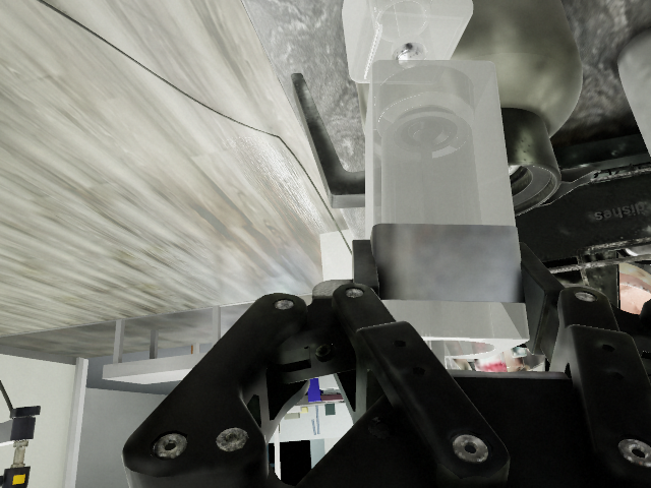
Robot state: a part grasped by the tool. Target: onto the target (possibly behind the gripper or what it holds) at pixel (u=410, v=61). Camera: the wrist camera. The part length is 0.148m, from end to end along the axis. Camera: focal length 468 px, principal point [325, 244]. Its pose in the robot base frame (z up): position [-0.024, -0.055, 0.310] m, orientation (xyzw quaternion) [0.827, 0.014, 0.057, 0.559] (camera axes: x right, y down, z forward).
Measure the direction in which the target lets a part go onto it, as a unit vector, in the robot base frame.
[0.00, 0.00, -1.00]

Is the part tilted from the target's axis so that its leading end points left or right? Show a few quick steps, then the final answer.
Leading end at [423, 98]
50 mm back along its center line: [429, 205]
If it were straight, that would be at [443, 204]
The difference has a component of 14.1 px left
At about 2.67 px/mm, that's 14.1 / 2.67 = 5.3 mm
Its tail end leans asin(5.3 / 50) = 6° that way, so its leading end points right
So: right

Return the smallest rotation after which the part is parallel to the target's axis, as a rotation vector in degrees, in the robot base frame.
[-1, 6, 0]

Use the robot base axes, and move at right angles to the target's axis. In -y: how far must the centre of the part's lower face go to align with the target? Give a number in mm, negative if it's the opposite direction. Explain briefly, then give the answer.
Move right ≈ -2.6 mm, along [0.93, 0.38, 0.00]
Move away from the camera ≈ 4.1 mm, along [0.38, -0.93, 0.00]
y: -2.6 × 0.38 + 4.1 × -0.93 = -4.8 mm
So: 4.8

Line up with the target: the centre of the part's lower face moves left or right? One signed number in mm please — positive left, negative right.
2.6

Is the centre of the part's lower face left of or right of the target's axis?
right

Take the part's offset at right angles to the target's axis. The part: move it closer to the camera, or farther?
Farther

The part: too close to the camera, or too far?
Too close

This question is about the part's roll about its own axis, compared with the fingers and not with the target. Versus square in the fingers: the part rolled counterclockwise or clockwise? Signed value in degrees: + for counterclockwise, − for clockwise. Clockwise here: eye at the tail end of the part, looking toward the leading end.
-1

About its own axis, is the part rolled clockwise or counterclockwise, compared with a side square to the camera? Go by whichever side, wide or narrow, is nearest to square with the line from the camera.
clockwise

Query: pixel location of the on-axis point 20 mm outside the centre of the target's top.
[416, 96]

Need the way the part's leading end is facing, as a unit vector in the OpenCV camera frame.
[0.03, -0.93, 0.36]

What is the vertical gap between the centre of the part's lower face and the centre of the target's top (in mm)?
25.1

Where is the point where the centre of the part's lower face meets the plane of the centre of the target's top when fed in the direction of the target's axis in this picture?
[414, 53]

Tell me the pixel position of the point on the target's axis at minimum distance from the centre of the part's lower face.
[418, 106]
